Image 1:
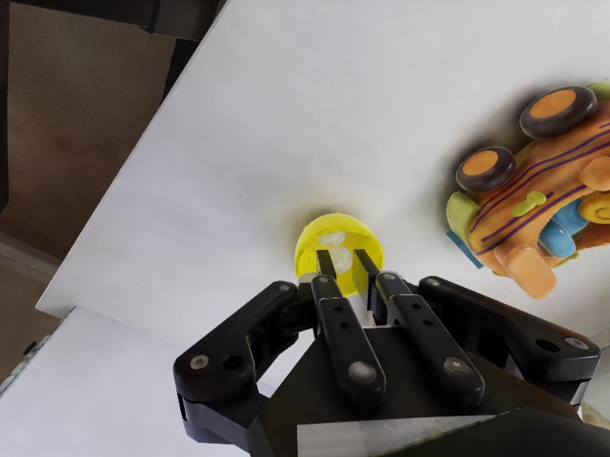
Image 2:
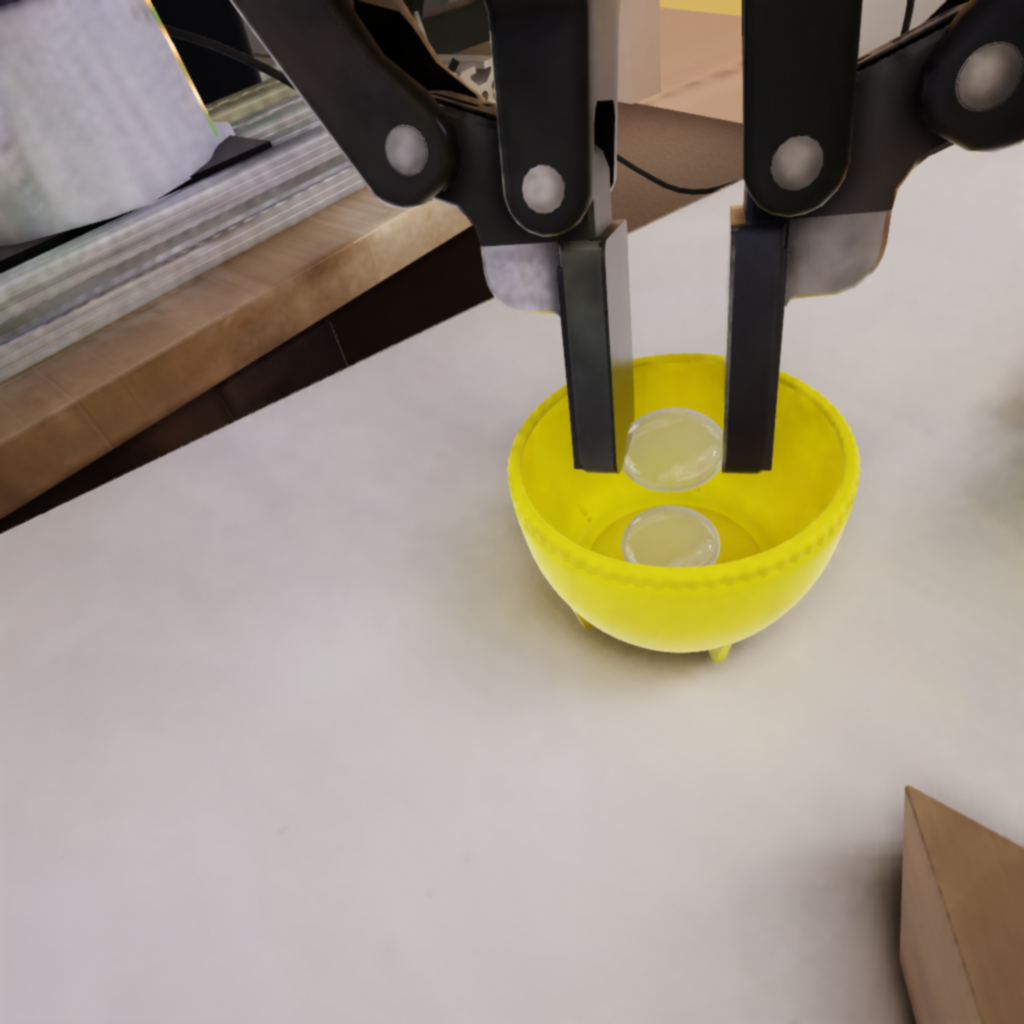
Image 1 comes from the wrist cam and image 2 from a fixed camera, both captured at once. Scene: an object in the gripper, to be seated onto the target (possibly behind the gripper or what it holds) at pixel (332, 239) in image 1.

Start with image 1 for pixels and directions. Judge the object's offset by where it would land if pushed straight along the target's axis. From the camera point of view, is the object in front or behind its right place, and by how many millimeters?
Behind, 1.6 mm
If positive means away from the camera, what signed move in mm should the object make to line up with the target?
-1.6 mm
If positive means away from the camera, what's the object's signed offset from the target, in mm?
+1.6 mm
